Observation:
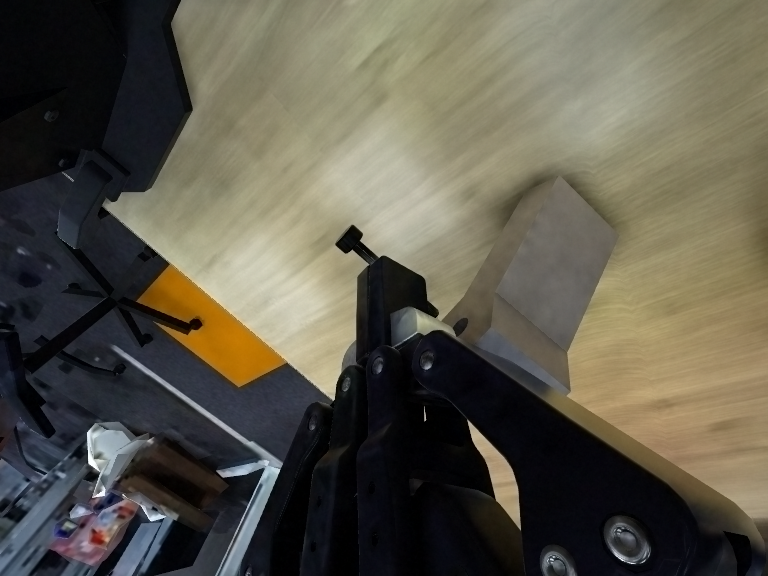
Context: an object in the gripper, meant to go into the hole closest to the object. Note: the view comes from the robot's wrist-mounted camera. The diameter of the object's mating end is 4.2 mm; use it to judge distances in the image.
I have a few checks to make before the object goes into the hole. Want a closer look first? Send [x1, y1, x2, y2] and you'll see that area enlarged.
[410, 270, 510, 370]
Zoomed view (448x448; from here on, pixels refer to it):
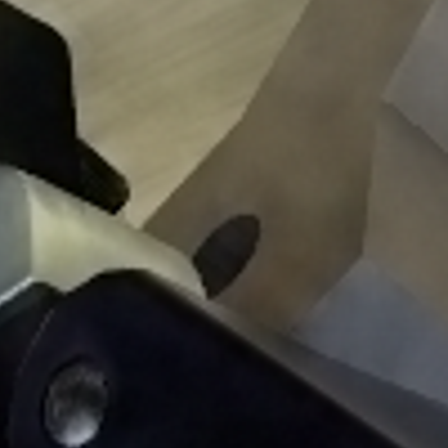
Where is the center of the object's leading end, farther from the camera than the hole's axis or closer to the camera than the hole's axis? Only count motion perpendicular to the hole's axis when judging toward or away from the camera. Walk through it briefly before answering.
Leading end at (116, 202), hole at (220, 258)
Gap along the axis ≈ 8.4 mm
Pushed straight in, it lands at (188, 258)
Its miss has a component of 25.0 px farther from the camera
Scale that way ≈ 5.11 px/mm
Offset = 25.0 / 5.11 = 4.9 mm
=> Farther
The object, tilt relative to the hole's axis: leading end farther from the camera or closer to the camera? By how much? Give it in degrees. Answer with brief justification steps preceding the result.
If it were straight, the object would be seen about 68° from end-on
It's seen about 66° from end-on
Its rear end leans 68 - 66 = 2° closer to the camera, so its leading end points farther from the camera
=> Farther, 2 degrees
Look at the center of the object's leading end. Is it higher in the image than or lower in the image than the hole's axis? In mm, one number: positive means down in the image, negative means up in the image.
1.8
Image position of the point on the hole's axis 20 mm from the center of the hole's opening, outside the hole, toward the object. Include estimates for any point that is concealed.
(43, 117)
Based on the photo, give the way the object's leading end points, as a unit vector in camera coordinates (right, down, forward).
[0.73, 0.63, 0.26]
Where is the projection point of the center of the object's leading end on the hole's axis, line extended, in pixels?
(147, 200)
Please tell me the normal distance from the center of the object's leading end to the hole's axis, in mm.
5.2 mm
